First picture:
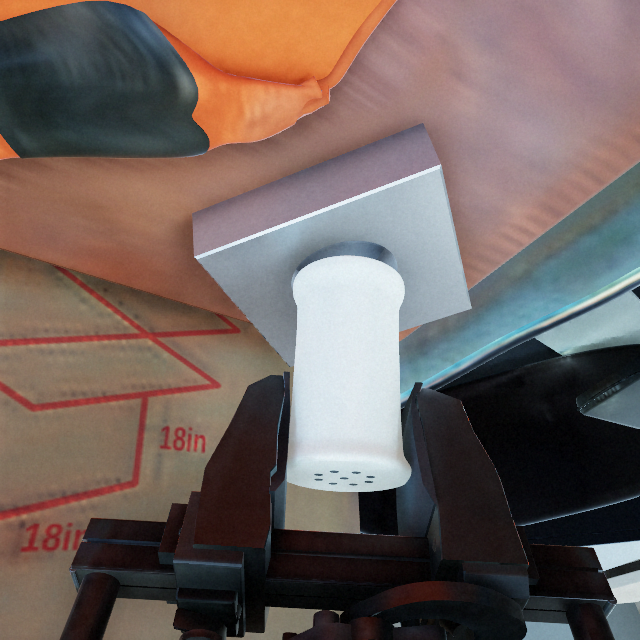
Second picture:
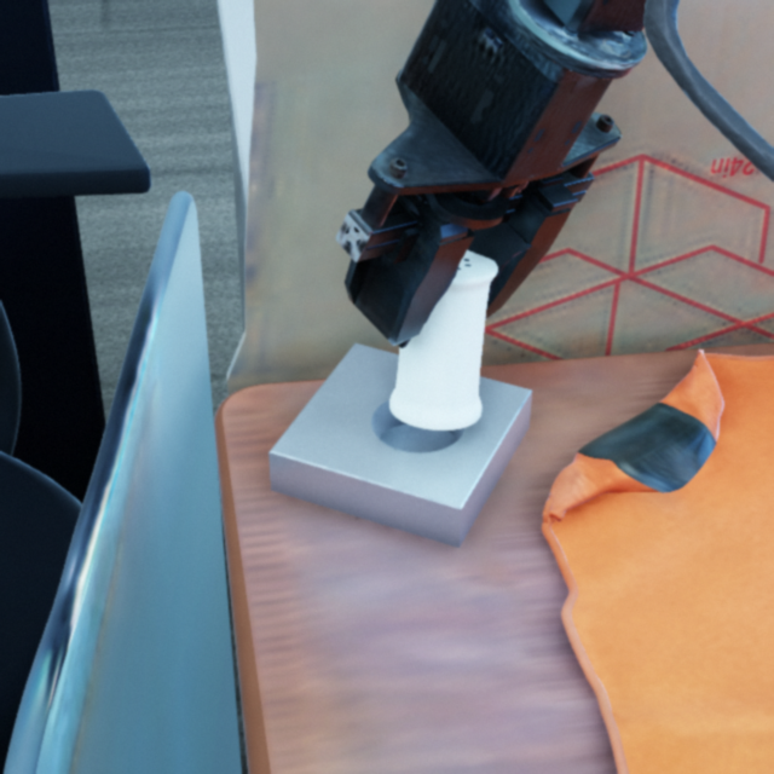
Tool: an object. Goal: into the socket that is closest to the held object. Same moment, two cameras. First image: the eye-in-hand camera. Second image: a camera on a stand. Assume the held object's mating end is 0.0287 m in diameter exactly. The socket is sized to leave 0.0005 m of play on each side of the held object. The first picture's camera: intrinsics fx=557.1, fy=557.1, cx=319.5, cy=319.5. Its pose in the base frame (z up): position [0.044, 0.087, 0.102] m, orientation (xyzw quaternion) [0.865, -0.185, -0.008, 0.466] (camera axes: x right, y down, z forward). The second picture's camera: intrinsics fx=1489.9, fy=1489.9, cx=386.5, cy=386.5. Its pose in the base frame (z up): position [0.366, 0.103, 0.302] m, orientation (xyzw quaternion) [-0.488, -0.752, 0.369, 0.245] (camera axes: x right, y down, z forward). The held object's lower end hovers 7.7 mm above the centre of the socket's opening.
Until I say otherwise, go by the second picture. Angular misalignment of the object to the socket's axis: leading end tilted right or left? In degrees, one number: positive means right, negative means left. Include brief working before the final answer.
Leading end at [435, 411]
30 mm back along its center line: [443, 322]
If it were straight, that would be at [437, 332]
The difference has a component of 5.1 px right
At about 3.33 px/mm, that's 5.1 / 3.33 = 1.5 mm
Its rear end leans asin(1.5 / 30) = 3° that way, so its leading end points left
Final answer: -3
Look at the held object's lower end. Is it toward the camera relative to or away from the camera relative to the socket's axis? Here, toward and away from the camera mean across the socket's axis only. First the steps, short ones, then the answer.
The second picture: leading end at [435, 411], socket at [418, 422]
The first picture: leading end at [348, 286], socket at [344, 278]
Let g be the gap along the axis, d the offset away from the second picture's camera, and s the offset to the right in the second picture
s ≈ 5.1 mm
In the second picture it looks 3.7 mm out along the axis: 0.78 g + 0.63 d = 3.7
In the first picture it looks 0.5 mm across the axis (right is positive): -0.86 d - 0.51 s = 0.5
Solving: g = 7.7 mm, d = -3.6 mm
Final answer: toward
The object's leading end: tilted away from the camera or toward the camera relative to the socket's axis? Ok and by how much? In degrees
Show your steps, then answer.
If it were straight, the object would be seen about 52° from end-on
It's seen about 64° from end-on
Its rear end leans 64 - 52 = 12° away from the camera, so its leading end points toward the camera
Final answer: toward, 12°
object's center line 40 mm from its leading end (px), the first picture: [345, 436]
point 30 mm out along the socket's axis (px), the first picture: [367, 371]
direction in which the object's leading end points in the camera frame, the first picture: [0.04, -0.88, 0.48]
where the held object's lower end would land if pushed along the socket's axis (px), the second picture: [434, 430]
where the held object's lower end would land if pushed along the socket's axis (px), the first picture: [343, 263]
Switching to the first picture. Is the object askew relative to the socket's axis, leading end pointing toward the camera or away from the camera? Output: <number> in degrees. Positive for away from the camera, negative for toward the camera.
-4
